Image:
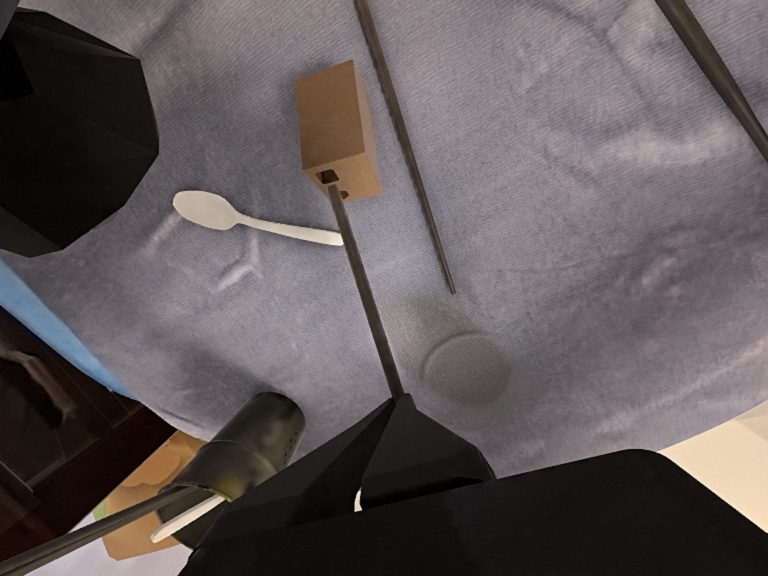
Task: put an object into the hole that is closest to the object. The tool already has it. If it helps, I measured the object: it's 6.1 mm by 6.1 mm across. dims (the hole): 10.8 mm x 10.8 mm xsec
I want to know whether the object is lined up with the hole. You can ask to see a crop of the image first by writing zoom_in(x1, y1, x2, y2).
zoom_in(290, 130, 400, 240)
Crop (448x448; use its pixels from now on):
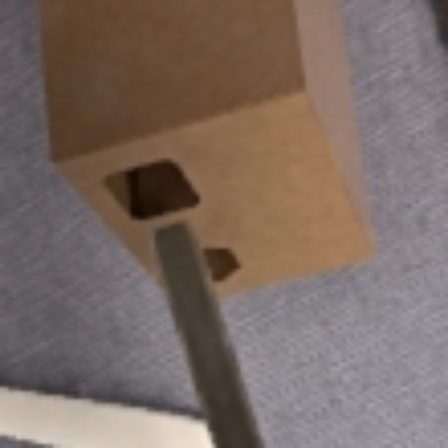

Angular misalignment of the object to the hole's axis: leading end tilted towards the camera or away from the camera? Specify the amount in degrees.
away, 2°

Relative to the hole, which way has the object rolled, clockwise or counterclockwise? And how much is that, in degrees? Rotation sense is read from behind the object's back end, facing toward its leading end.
Hard to tell from this view: probably between 28° clockwise and 6° counterclockwise. A closer look or another angle would help.

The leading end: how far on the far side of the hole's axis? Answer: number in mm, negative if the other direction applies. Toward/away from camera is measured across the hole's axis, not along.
-4

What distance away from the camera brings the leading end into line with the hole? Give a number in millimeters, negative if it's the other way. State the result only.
4

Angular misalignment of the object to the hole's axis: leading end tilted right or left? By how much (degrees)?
left, 10°

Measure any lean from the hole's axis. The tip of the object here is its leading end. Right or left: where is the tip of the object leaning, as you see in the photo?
left
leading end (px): x=171, y=231
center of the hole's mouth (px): x=153, y=191
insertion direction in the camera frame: [-0.13, -0.98, 0.17]
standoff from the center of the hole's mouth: 9 mm
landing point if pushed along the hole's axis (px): x=165, y=171
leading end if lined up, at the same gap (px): x=159, y=250
